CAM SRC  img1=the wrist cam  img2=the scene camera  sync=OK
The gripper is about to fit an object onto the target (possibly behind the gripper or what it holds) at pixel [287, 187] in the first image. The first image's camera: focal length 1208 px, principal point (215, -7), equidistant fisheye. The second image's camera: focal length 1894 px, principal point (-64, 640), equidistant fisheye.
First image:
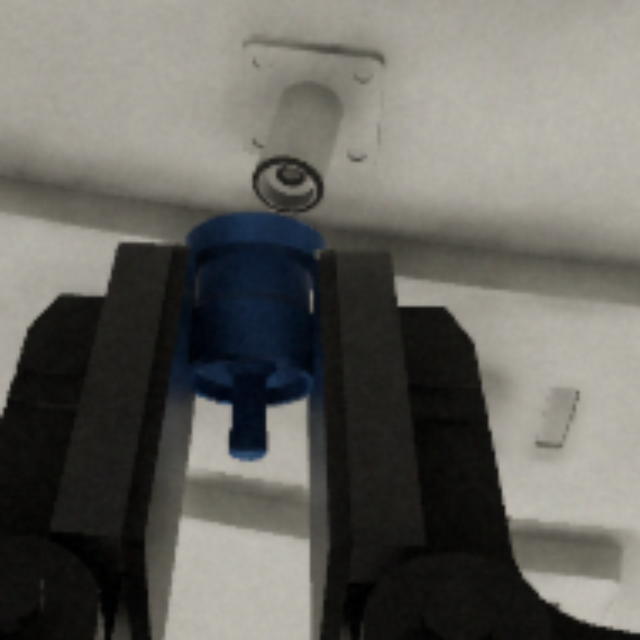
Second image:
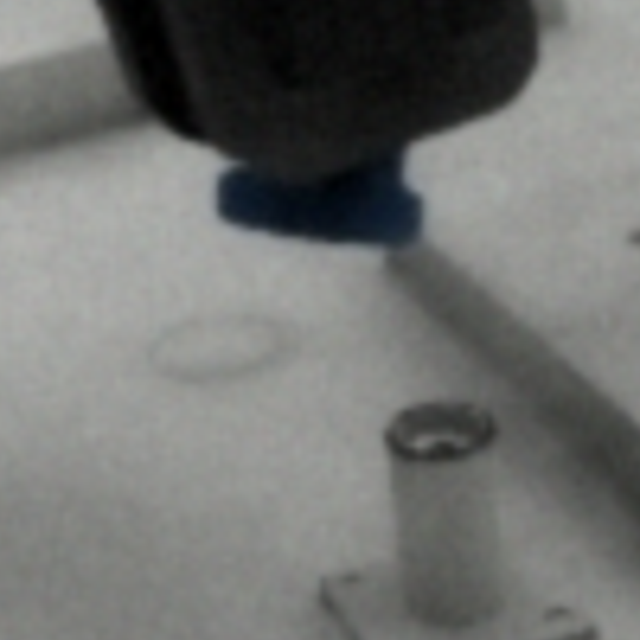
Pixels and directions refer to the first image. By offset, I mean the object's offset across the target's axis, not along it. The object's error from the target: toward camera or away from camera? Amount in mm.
Toward camera, 7.3 mm.

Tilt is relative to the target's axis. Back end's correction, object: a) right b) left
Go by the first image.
b

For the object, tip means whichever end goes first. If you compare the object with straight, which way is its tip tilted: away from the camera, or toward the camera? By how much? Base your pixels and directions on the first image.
Toward the camera, 16 degrees

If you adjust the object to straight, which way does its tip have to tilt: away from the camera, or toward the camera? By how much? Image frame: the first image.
Away from the camera, 16 degrees

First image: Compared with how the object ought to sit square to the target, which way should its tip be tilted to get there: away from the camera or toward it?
Away from the camera
